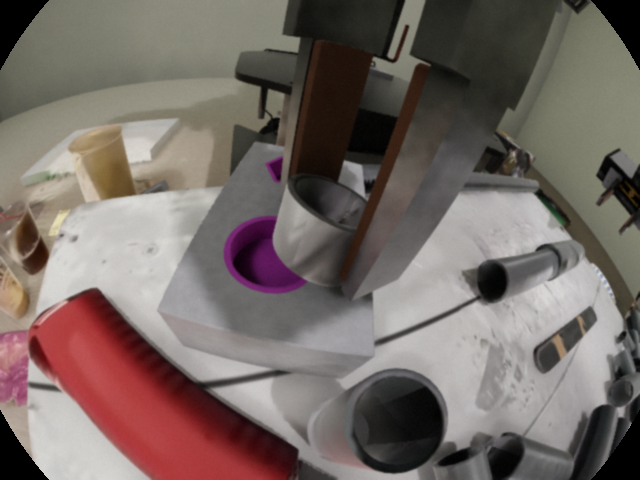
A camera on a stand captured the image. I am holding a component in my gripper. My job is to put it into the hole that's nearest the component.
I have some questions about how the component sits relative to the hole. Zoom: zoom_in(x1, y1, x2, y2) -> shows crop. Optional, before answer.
zoom_in(220, 120, 480, 380)
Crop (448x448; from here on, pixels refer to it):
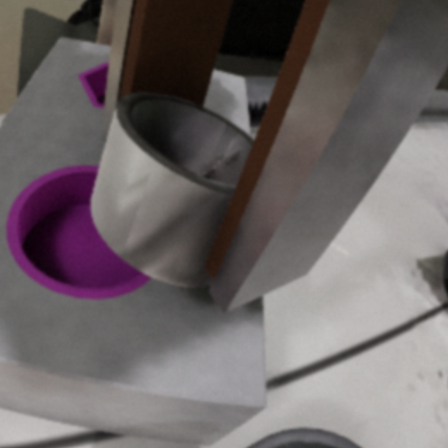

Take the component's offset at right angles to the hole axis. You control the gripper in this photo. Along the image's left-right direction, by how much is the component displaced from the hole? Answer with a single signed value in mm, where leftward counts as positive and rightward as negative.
-12.8 mm

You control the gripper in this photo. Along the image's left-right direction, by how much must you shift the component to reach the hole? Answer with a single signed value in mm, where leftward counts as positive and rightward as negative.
+12.8 mm

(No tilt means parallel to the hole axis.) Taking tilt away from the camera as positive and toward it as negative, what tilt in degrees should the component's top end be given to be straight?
-10°

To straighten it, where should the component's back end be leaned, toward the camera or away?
It should be leaned toward the camera.

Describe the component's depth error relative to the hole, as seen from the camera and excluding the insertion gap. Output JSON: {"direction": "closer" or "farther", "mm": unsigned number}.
{"direction": "closer", "mm": 7.7}

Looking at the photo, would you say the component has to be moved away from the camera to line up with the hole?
Yes

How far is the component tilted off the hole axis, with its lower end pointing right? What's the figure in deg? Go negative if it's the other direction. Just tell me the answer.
-8

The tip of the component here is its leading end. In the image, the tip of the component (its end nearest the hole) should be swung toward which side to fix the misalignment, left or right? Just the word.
right
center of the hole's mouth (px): (90, 223)
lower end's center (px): (164, 225)
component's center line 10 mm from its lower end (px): (187, 176)
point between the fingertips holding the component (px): (197, 195)
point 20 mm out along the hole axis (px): (100, 144)
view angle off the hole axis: 40°
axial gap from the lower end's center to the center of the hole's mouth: 12.6 mm
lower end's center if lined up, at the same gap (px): (96, 177)
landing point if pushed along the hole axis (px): (150, 269)
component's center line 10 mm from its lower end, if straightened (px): (178, 181)
